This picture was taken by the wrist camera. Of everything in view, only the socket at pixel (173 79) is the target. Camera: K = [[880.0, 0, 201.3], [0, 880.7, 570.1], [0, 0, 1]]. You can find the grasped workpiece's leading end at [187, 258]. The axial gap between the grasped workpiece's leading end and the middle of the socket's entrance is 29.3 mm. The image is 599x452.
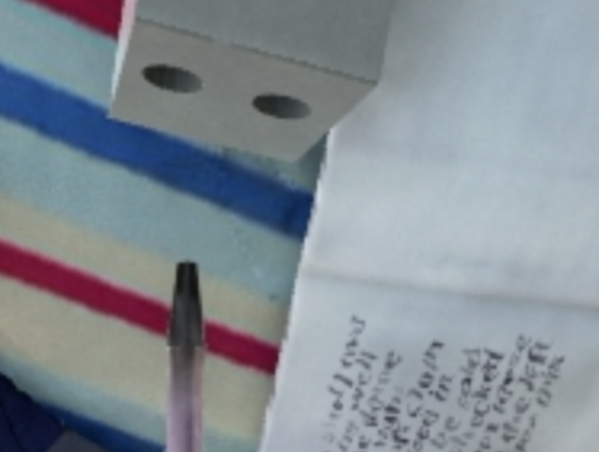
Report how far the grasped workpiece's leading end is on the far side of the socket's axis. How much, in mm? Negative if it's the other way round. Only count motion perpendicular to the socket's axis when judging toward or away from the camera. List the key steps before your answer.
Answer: Leading end at [187, 258], socket at [173, 79]
Gap along the axis ≈ 29.3 mm
Pushed straight in, it lands at [212, 100]
Its miss has a component of 12.7 px farther from the camera
Scale that way ≈ 2.02 px/mm
Offset = 12.7 / 2.02 = 6.3 mm
So: 6.3
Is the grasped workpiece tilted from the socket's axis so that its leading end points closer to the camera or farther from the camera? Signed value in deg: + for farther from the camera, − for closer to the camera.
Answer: -2
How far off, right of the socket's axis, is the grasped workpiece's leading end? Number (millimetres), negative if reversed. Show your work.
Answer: Leading end at [187, 258], socket at [173, 79]
Gap along the axis ≈ 29.3 mm
Pushed straight in, it lands at [212, 100]
Its miss has a component of 42.1 px right
Scale that way ≈ 5.36 px/mm
Offset = 42.1 / 5.36 = 7.9 mm
So: 7.9
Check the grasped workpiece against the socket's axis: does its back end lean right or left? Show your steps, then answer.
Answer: Leading end at [187, 258]
30 mm back along its center line: [184, 413]
If it were straight, that would be at [162, 411]
The difference has a component of 22.2 px right
At about 4.94 px/mm, that's 22.2 / 4.94 = 4.5 mm
Its back end leans asin(4.5 / 30) = 9° that way, so its leading end points left
So: right
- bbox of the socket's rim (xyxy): [141, 65, 204, 92]
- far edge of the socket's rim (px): [172, 91]
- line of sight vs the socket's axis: 70°
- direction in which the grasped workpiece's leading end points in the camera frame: [0.02, -0.98, -0.20]
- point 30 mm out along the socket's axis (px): [147, 247]
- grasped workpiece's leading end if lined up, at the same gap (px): [148, 243]
